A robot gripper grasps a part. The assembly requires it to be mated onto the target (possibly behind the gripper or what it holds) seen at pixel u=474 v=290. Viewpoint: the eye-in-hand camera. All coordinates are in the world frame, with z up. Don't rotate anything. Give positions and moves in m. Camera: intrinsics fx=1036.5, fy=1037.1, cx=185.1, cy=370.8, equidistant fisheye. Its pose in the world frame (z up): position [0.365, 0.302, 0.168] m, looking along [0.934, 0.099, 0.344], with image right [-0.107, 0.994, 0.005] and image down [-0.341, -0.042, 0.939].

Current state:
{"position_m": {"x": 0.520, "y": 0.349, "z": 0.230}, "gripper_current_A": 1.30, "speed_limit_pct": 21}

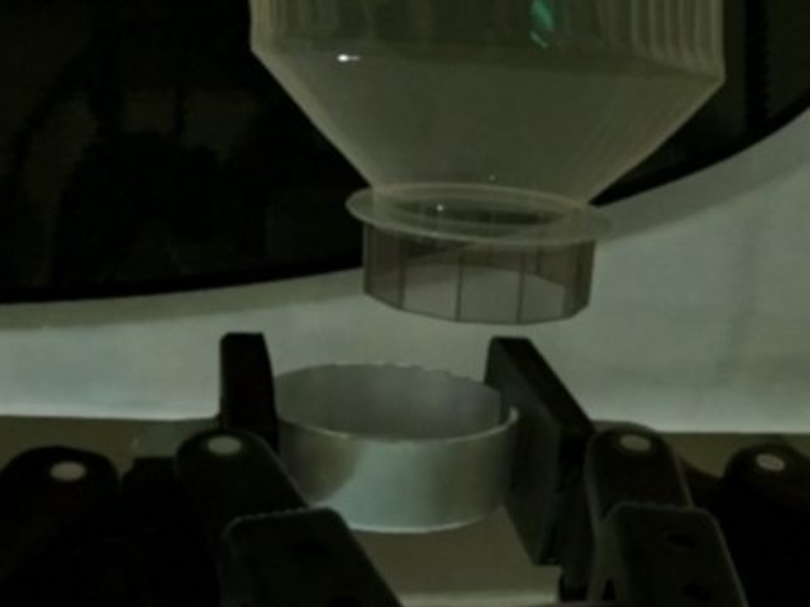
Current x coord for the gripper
0.520 m

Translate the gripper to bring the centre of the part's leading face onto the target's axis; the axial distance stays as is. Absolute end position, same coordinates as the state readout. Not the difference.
{"x": 0.518, "y": 0.361, "z": 0.230}

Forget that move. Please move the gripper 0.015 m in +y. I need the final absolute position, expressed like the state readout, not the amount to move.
{"x": 0.520, "y": 0.364, "z": 0.230}
